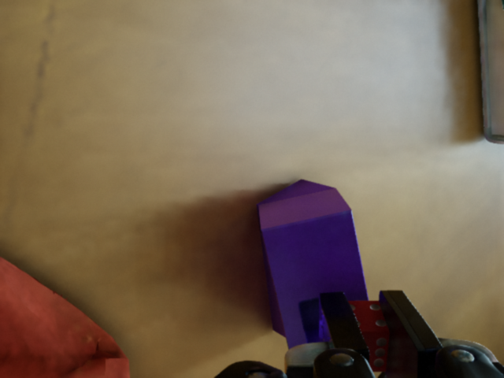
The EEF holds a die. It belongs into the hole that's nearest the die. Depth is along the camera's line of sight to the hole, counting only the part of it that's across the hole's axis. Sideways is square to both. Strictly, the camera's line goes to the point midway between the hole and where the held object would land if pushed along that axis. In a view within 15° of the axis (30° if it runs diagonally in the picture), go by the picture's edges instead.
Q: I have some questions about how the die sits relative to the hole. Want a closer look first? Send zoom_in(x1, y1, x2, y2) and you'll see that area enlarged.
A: zoom_in(270, 200, 440, 370)
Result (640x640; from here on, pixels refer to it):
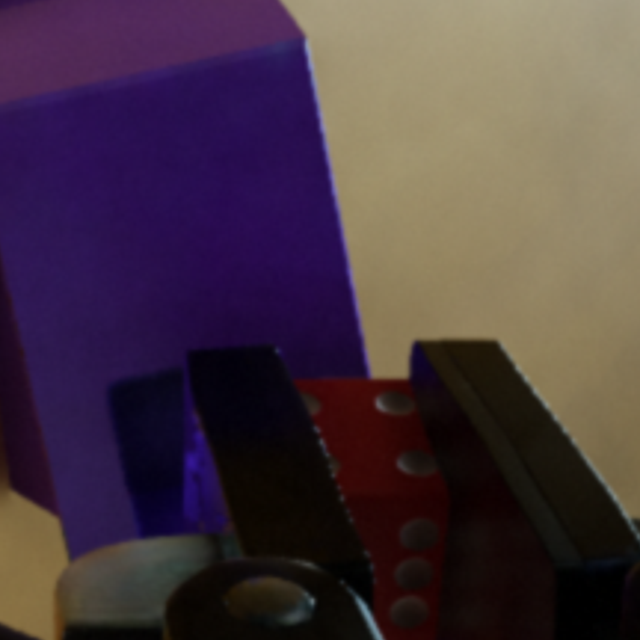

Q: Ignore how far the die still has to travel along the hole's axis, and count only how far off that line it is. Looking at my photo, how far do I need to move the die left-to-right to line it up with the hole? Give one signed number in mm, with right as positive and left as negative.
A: -9.0 mm

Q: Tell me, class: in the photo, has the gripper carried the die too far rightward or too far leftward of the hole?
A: It has carried it too far rightward.

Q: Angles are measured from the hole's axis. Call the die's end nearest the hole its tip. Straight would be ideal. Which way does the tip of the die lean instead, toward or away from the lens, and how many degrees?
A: Toward the lens, 11.2°

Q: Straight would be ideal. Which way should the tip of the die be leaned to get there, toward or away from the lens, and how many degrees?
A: Away from the lens, 11.2°

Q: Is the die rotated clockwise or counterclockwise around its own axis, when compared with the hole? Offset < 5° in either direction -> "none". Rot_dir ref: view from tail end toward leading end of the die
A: clockwise

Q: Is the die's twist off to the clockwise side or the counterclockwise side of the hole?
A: clockwise

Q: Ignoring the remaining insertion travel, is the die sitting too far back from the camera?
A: No.

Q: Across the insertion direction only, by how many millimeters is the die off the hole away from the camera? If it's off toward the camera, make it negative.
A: -3.0 mm

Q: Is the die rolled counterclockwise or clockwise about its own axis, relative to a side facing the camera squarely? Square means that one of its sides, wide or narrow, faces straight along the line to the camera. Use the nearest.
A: clockwise

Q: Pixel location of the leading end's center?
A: (326, 450)

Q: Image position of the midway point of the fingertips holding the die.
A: (334, 460)

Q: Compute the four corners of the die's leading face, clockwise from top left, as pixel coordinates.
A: (241, 375), (427, 373), (408, 523), (229, 524)

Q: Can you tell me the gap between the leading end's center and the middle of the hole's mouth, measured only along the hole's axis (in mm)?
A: 13.5 mm

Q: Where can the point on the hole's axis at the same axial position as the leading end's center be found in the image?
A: (232, 520)

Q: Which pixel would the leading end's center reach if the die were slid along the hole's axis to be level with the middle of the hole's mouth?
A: (296, 380)
